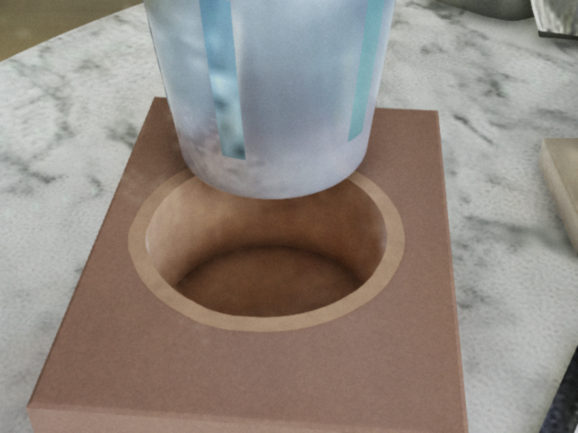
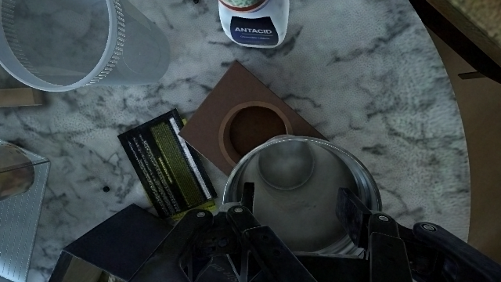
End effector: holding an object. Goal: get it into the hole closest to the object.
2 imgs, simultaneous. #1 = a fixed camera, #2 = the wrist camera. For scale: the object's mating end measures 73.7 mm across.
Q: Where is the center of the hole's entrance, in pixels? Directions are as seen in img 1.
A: (266, 229)

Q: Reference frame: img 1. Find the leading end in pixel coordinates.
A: (272, 148)

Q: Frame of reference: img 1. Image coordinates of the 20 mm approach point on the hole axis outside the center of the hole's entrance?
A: (265, 178)

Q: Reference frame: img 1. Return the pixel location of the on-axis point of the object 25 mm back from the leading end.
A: (271, 85)

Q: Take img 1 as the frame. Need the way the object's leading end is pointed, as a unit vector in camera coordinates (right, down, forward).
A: [0.00, 0.78, 0.63]

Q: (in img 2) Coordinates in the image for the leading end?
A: (285, 161)

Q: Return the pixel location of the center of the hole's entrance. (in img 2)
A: (255, 138)

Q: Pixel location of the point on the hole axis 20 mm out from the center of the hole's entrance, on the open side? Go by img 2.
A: (254, 141)

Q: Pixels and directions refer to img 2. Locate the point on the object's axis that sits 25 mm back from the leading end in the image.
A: (287, 168)

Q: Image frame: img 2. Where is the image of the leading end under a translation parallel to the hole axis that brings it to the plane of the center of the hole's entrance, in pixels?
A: (285, 161)

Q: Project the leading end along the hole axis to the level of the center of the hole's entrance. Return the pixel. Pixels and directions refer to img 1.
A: (272, 149)

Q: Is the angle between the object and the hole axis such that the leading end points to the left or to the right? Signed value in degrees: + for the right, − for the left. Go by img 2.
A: -1

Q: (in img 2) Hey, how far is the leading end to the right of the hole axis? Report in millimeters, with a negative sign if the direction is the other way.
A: +34.9

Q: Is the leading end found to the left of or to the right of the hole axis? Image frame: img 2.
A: right

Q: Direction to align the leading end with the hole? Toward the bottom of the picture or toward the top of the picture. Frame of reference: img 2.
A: up

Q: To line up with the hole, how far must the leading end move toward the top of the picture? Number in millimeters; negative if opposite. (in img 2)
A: +26.1

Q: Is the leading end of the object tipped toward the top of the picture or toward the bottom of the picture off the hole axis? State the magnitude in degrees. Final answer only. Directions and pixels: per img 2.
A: 0°
